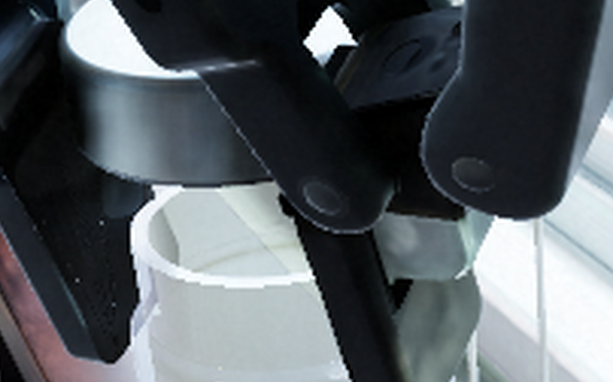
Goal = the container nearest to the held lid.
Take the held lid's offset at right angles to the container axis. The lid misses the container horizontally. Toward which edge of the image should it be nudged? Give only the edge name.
right

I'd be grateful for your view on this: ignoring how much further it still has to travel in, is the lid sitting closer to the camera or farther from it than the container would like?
closer
